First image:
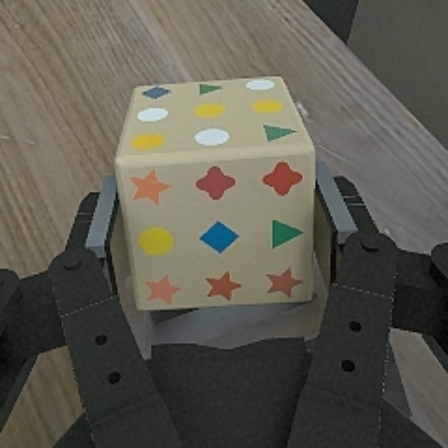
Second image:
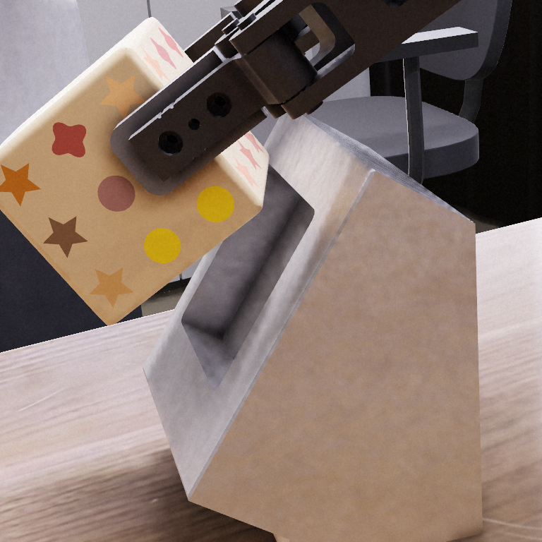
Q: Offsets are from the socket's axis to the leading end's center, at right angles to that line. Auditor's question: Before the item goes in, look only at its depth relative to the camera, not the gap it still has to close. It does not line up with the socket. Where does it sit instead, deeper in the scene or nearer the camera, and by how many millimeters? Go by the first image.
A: Nearer the camera, 1.3 mm
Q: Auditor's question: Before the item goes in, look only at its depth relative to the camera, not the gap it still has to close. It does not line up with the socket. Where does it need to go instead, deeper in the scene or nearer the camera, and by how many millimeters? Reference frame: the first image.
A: Deeper in the scene, 1.3 mm
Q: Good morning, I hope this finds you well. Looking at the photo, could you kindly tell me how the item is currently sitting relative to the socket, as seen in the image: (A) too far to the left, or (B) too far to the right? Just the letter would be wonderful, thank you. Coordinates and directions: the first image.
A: B
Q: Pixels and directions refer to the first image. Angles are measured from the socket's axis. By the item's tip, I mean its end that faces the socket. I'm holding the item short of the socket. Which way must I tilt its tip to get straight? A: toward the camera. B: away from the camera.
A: A
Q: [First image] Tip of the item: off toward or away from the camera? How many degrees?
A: Away, 22°
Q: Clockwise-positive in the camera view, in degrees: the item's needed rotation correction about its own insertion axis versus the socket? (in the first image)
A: -11°
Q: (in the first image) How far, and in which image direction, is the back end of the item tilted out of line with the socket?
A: 10° to the right
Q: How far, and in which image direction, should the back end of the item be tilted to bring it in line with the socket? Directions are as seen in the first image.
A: 10° to the left
